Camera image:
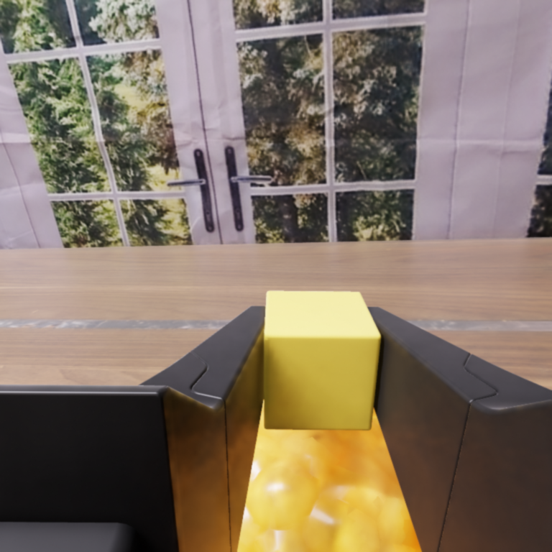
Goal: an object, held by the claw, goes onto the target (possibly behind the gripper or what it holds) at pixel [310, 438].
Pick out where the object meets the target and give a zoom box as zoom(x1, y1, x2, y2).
zoom(210, 290, 440, 520)
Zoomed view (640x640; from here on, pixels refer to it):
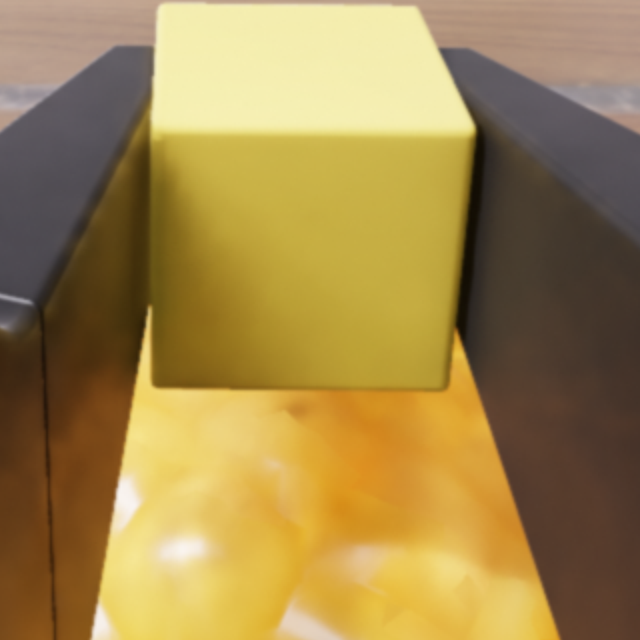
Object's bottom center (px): (288, 301)
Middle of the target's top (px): (280, 415)
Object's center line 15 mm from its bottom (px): (295, 157)
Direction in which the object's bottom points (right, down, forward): [-0.01, 0.94, 0.35]
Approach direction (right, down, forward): [0.07, 0.93, 0.36]
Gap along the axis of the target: 16.4 mm
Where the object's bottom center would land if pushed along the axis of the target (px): (295, 441)
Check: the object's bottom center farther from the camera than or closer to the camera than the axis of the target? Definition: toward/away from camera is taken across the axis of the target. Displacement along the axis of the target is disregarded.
Closer
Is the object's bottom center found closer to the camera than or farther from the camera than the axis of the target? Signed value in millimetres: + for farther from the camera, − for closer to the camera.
-3.6
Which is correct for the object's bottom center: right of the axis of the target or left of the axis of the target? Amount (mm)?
1.3 mm right
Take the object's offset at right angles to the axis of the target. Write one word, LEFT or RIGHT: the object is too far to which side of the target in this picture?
RIGHT
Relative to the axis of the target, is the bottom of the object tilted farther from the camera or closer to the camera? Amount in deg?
1° closer
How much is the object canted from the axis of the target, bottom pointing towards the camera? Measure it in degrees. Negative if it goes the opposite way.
1
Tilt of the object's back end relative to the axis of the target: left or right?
Right
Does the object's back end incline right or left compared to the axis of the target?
Right
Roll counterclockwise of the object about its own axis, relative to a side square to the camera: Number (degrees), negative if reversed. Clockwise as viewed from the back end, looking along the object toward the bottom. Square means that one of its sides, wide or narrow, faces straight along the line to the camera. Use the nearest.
6
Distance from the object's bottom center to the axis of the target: 3.8 mm
